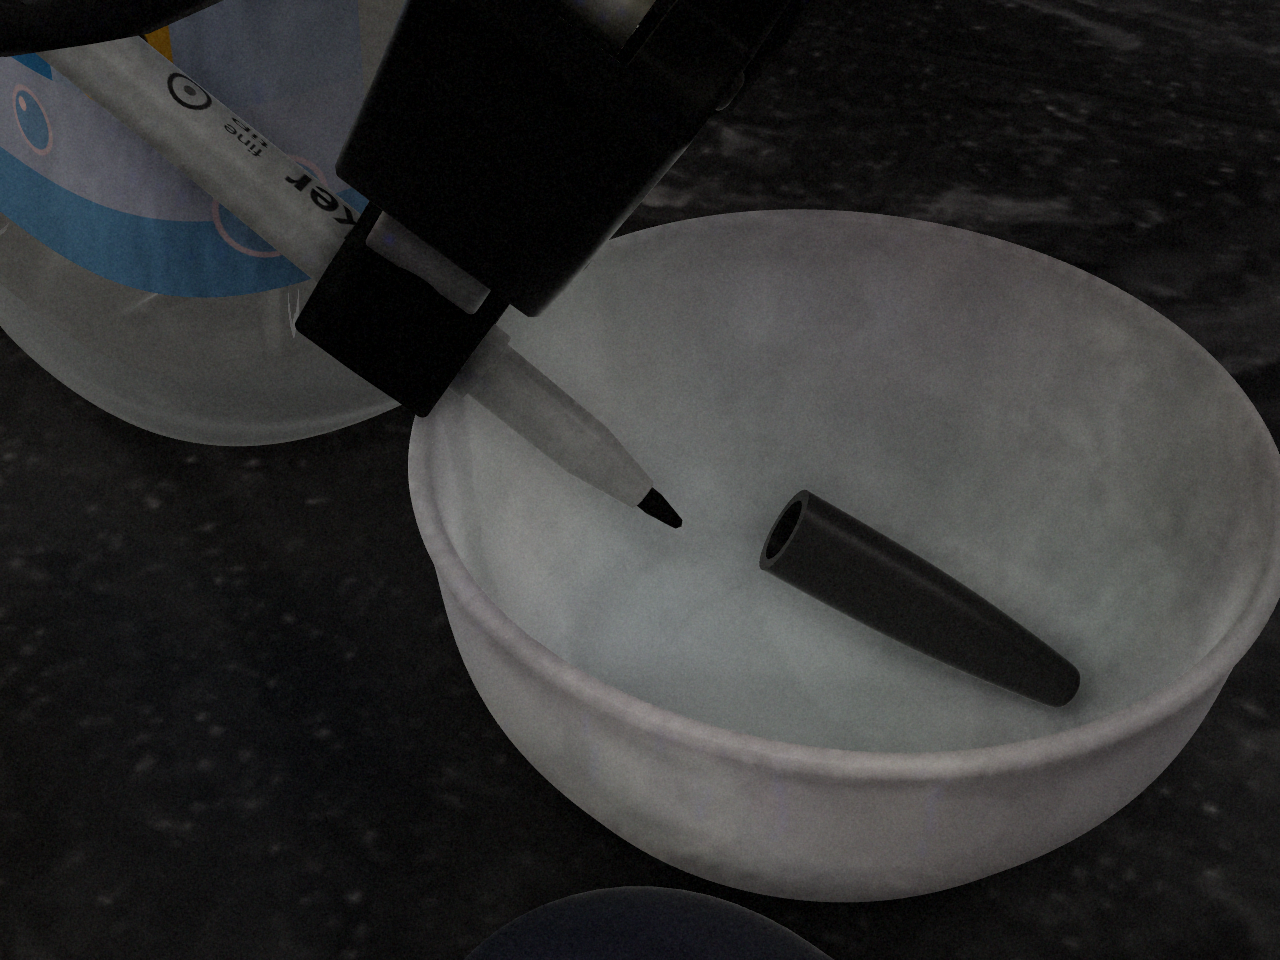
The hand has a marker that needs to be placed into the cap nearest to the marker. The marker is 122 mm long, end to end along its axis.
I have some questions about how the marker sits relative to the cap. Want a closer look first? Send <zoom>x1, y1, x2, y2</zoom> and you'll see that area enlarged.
<zoom>450, 330, 860, 740</zoom>
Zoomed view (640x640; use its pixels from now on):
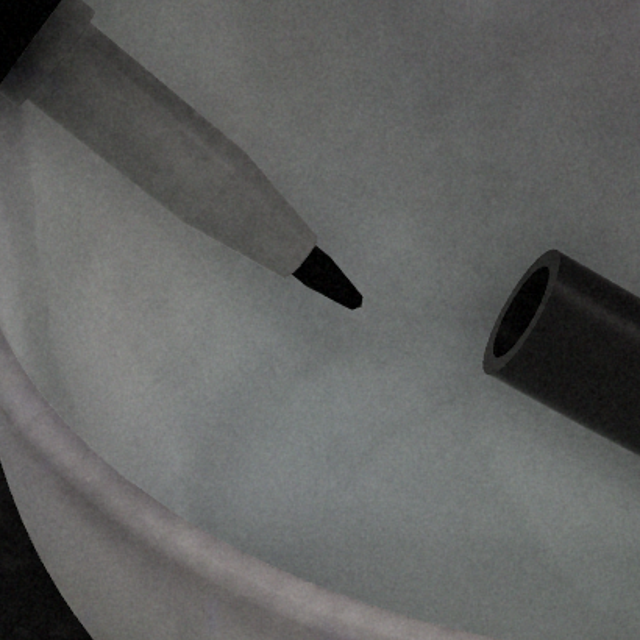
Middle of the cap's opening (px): [521, 311]
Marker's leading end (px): [361, 306]
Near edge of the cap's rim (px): [533, 317]
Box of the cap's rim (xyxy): [493, 266, 549, 357]
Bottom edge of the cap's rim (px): [495, 357]
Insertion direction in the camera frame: [0.86, 0.48, 0.18]
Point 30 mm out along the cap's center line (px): [234, 150]
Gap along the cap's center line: 13.3 mm
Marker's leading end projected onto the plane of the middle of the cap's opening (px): [487, 376]

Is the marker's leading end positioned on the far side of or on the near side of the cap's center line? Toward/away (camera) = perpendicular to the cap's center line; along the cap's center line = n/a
Near side

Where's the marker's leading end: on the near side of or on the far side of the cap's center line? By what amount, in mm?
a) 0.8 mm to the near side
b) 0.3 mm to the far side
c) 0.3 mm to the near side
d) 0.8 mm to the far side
a

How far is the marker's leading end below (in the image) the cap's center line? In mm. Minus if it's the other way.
6.6

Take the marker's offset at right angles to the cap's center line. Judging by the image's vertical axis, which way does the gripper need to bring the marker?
Up

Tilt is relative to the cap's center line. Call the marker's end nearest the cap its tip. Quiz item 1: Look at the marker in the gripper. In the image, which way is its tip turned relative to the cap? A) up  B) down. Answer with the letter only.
B

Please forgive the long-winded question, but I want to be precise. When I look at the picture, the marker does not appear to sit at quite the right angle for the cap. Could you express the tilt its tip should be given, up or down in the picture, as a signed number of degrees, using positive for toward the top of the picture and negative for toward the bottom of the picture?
+10°
